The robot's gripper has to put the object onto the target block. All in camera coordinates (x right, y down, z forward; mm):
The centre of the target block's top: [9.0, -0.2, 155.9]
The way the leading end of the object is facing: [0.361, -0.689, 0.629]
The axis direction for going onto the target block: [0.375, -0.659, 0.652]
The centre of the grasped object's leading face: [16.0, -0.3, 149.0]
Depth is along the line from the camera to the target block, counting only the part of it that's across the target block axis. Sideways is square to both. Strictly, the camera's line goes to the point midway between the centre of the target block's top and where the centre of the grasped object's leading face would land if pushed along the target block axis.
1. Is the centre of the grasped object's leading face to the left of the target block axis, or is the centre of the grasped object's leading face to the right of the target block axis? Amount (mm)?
7 mm right
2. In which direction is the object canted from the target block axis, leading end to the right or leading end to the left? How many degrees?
1° left
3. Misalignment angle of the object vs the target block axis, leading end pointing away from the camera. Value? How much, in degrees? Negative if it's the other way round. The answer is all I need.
-2
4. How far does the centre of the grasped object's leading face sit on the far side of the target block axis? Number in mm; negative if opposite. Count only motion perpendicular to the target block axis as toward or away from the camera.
-7
